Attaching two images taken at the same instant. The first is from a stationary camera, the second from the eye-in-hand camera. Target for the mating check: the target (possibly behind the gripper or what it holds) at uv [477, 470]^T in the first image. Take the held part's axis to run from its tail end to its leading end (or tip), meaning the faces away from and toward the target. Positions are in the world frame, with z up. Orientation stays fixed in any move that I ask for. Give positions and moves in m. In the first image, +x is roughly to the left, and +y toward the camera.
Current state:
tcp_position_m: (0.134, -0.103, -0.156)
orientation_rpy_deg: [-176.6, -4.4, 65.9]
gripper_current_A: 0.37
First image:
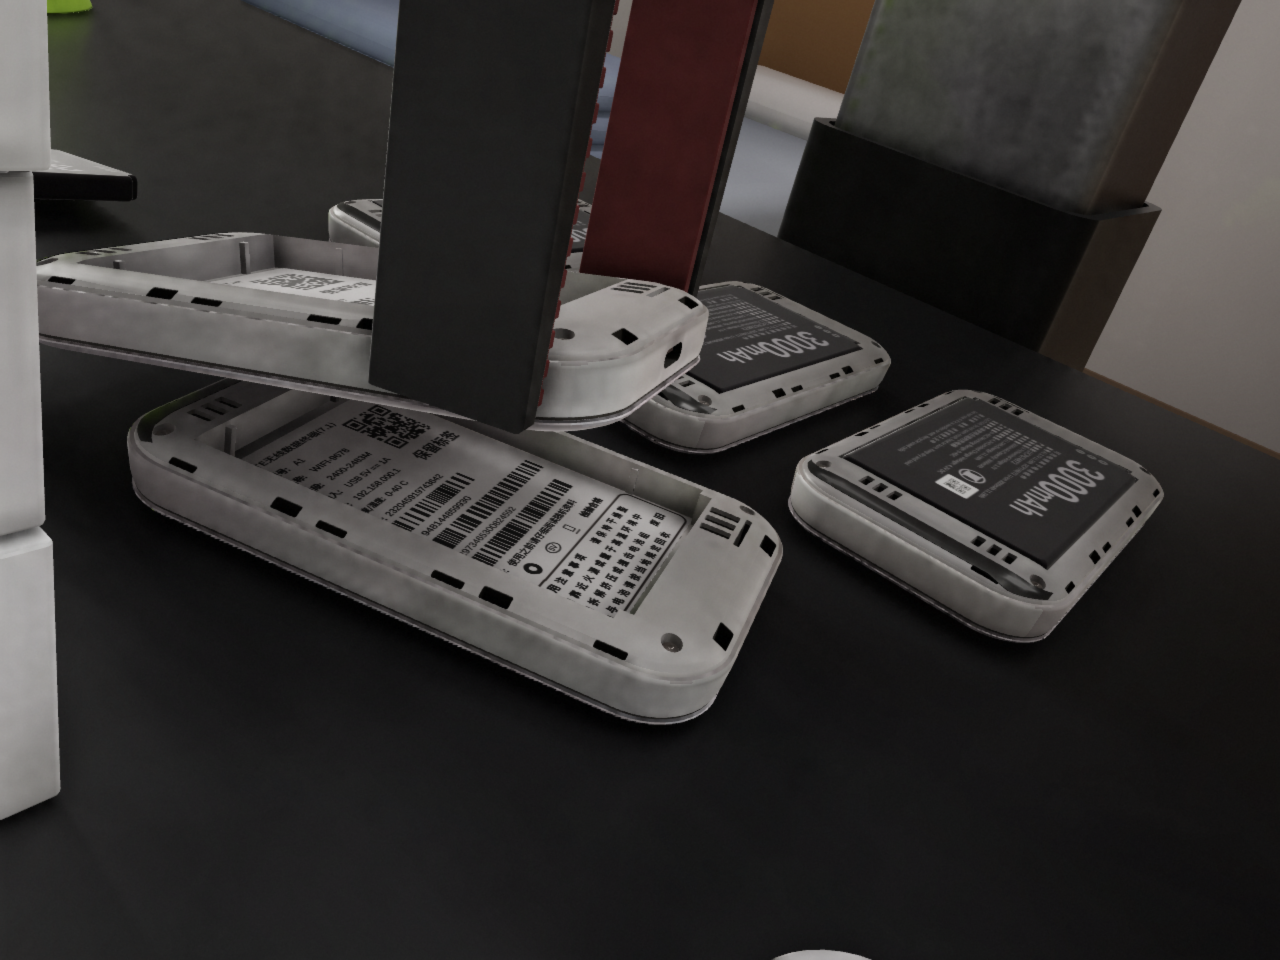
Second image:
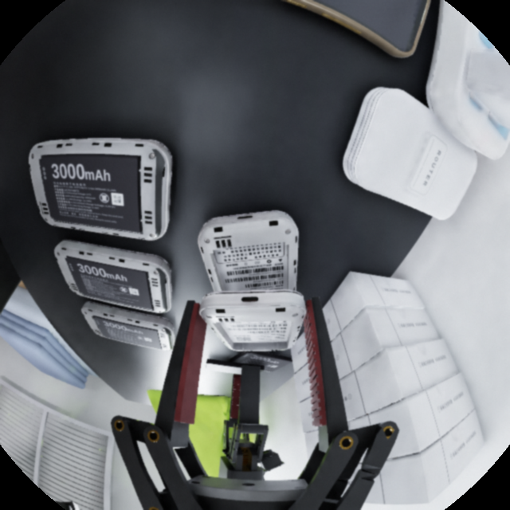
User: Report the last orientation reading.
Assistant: [-176.6, -4.4, 65.9]
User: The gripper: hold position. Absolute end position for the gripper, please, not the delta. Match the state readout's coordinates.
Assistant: (0.134, -0.103, -0.156)
